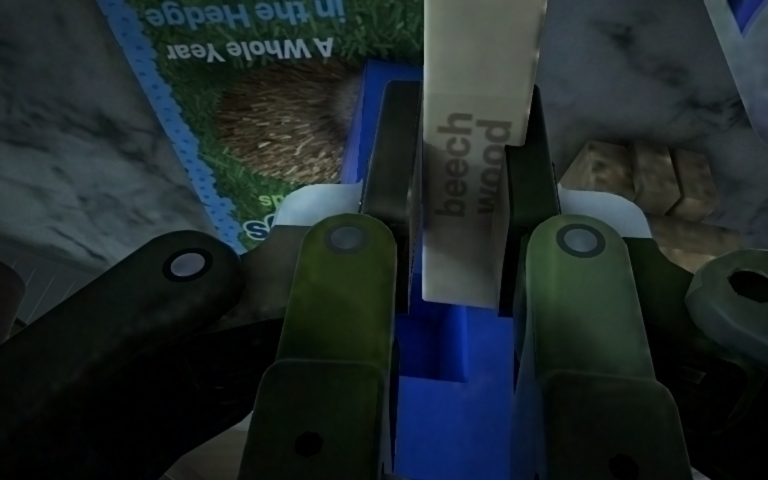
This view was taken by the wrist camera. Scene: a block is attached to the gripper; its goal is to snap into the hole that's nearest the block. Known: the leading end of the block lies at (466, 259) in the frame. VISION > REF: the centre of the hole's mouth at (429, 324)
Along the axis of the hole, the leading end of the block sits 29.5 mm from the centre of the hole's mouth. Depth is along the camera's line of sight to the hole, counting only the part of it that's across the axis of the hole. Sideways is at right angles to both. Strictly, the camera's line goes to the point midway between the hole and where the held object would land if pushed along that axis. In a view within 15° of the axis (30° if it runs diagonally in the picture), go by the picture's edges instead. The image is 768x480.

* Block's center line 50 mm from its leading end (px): (475, 50)
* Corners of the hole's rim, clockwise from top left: (393, 269), (465, 280), (468, 384), (389, 374)
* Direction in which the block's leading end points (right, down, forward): [0.07, 0.67, 0.74]
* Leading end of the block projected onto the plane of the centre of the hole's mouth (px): (430, 323)
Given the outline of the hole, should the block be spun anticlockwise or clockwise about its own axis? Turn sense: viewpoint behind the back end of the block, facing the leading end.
Anticlockwise
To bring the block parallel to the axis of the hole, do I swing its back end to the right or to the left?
Right
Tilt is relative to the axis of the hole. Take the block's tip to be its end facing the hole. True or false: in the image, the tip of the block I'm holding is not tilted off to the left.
True
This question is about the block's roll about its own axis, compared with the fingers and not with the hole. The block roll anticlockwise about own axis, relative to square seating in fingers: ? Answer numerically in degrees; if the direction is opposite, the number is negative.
-6
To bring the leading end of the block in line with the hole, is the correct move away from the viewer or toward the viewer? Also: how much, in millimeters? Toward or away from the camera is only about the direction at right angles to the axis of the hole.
0 mm
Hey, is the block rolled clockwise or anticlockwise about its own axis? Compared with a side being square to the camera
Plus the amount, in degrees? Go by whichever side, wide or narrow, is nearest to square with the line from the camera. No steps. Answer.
Clockwise, 5°
